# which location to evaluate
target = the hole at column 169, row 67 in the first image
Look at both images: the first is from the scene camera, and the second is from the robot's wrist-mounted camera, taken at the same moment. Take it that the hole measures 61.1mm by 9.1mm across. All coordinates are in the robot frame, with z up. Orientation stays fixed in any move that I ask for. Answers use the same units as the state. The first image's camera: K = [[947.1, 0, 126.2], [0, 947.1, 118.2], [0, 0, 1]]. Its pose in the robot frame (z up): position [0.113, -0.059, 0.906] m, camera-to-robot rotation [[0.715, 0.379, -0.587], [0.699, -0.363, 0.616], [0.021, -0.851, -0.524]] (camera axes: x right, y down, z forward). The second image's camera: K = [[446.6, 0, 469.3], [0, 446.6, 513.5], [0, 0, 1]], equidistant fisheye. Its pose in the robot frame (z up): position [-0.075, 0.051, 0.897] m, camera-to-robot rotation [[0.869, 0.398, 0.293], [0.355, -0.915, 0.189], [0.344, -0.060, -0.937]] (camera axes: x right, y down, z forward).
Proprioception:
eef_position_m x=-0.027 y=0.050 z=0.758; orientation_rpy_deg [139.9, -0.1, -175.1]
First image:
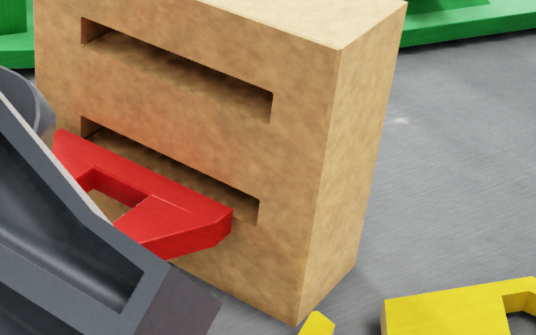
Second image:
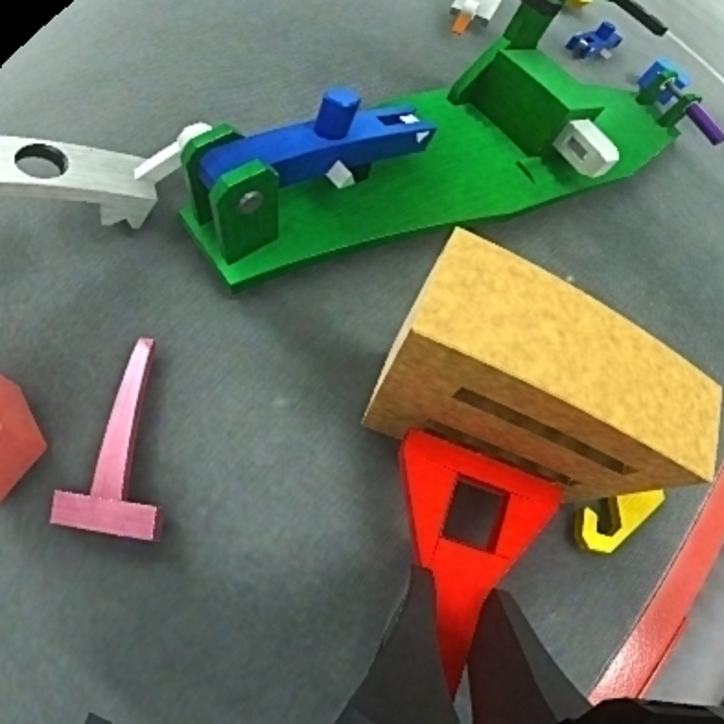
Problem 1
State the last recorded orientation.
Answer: [139.9, -0.1, -175.1]
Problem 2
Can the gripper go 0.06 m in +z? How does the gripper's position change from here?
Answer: x=0.000 y=0.000 z=0.060
